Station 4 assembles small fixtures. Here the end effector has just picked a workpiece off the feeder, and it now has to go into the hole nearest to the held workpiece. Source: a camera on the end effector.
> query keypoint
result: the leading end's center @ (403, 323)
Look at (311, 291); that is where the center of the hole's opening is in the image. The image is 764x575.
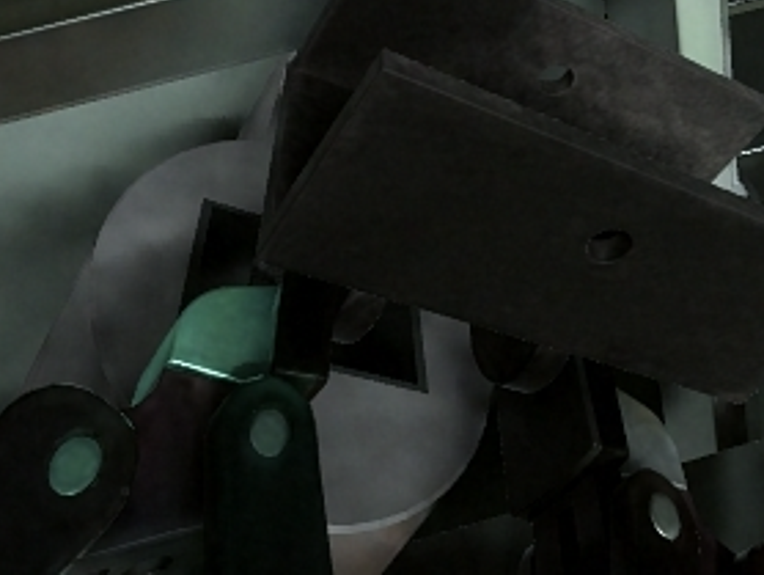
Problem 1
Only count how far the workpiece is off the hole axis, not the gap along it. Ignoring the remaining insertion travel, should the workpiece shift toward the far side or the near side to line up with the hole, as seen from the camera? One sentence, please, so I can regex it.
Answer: It should shift toward the far side.

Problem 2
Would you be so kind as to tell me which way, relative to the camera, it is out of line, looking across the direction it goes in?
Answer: Toward the camera

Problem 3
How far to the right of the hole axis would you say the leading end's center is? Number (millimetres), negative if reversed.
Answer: 16.2

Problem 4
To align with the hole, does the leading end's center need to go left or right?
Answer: left

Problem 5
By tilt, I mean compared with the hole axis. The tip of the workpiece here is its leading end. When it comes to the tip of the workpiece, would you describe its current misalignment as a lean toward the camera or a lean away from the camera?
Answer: Away

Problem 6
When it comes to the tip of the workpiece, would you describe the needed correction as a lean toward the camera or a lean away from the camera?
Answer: Toward
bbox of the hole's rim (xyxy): [186, 205, 418, 385]
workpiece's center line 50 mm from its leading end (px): (578, 104)
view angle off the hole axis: 46.1°
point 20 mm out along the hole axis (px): (359, 215)
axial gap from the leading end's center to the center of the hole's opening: 19.1 mm
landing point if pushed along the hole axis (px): (350, 399)
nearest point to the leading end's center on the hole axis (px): (357, 219)
